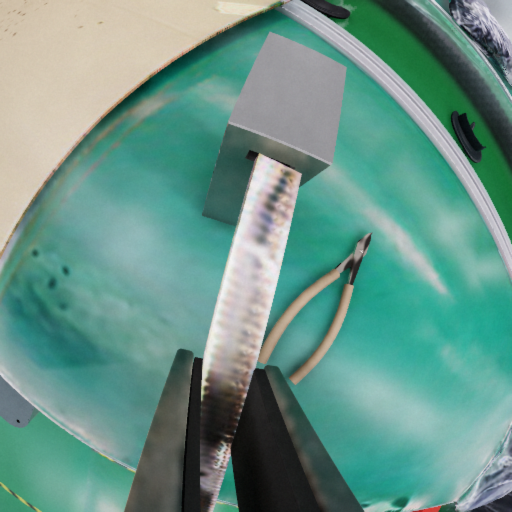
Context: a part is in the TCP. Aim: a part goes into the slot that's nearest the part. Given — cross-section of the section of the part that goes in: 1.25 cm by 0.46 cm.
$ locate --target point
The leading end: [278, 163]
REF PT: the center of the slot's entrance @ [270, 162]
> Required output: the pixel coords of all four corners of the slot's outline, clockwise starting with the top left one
[249, 149], [295, 167], [288, 174], [244, 158]
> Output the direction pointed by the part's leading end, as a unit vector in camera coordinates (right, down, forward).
[0.25, -0.97, 0.05]
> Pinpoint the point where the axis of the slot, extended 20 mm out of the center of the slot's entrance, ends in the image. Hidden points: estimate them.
[250, 230]
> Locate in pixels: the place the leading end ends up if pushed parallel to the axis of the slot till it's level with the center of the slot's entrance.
[279, 159]
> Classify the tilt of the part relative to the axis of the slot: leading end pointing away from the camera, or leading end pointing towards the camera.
Towards
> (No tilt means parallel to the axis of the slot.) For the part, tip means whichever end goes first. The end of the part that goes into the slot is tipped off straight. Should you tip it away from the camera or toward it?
away
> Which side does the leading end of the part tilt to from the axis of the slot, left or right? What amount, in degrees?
Left, 1 degree
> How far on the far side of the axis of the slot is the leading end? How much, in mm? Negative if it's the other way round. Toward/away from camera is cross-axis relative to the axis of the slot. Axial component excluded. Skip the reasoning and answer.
-3.3
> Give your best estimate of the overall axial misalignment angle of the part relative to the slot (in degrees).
5 degrees
